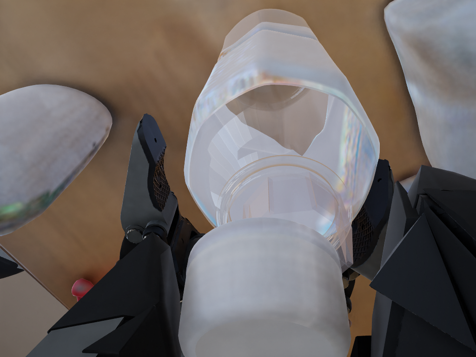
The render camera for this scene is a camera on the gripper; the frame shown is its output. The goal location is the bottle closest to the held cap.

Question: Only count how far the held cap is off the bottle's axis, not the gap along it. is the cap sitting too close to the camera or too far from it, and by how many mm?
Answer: too close to the camera, 0.9 mm
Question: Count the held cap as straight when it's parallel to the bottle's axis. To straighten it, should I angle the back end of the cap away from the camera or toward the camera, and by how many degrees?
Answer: Toward the camera, 12 degrees
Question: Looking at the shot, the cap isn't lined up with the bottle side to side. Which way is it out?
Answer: Left
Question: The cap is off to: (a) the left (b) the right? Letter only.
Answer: a
